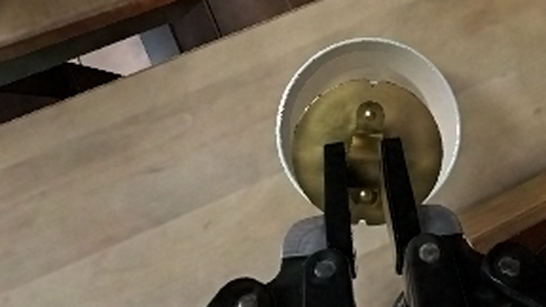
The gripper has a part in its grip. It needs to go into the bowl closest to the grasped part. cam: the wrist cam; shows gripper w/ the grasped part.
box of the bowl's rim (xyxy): [280, 41, 457, 218]
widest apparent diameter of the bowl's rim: 178 px
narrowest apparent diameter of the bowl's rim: 174 px
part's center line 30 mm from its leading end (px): (364, 176)
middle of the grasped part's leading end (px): (367, 153)
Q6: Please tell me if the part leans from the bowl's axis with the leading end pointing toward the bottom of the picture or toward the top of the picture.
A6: up
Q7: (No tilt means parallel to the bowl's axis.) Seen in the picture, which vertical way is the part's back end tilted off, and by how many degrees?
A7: Down, 12°
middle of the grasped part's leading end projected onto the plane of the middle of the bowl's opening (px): (367, 150)
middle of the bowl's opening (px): (370, 127)
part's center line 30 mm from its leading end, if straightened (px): (367, 157)
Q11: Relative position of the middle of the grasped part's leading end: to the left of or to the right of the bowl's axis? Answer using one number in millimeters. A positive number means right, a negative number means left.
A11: -1
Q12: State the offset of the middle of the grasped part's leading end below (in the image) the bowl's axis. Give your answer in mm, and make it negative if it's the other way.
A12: 10
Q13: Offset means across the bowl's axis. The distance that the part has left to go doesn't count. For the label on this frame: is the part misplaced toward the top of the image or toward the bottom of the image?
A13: Bottom
